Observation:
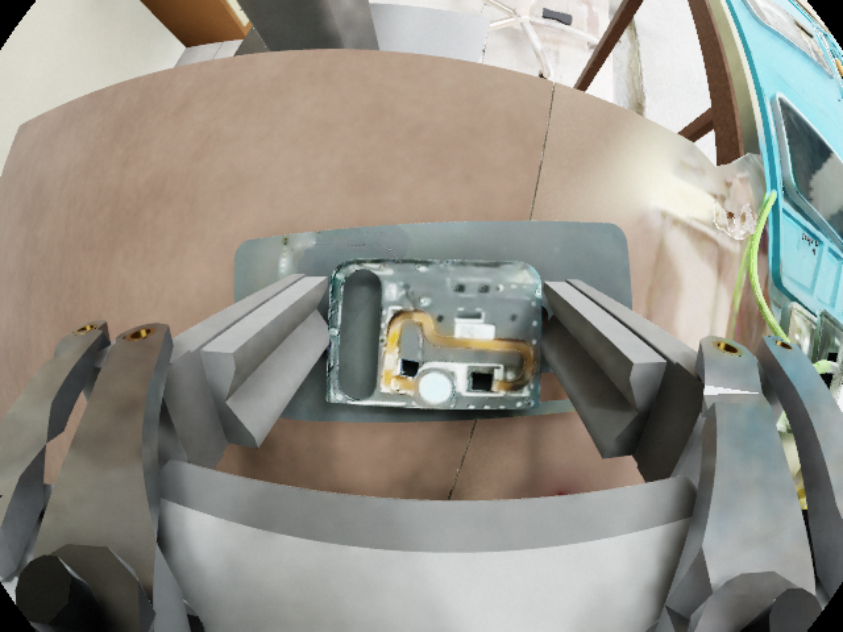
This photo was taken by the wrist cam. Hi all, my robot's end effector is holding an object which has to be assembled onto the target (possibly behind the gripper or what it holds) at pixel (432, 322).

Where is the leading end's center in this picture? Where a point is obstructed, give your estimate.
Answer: [434, 333]
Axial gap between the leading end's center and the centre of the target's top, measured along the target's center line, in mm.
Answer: Unclear from nearly end-on: probably 5 to 18 mm. A look from the side would settle it.
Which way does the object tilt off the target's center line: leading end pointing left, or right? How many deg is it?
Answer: Unclear from this view: probably between 26° left and 14° right. I'd look again from closer, or from another side.
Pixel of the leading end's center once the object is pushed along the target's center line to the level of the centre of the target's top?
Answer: [434, 332]
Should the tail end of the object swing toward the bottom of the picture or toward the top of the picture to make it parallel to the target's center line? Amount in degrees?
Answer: Hard to tell from this view: probably between 28° up and 12° down. I'd look again from closer, or from another side.
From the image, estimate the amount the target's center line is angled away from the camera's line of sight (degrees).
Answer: 1
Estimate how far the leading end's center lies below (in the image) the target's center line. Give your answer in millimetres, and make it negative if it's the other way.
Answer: 3.3
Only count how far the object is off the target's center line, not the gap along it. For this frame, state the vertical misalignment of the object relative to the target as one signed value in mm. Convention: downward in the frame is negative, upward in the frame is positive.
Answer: -3.3 mm
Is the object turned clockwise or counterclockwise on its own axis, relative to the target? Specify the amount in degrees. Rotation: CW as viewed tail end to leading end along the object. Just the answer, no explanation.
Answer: 4° clockwise
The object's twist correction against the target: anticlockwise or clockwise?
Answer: The twist correction is anticlockwise.
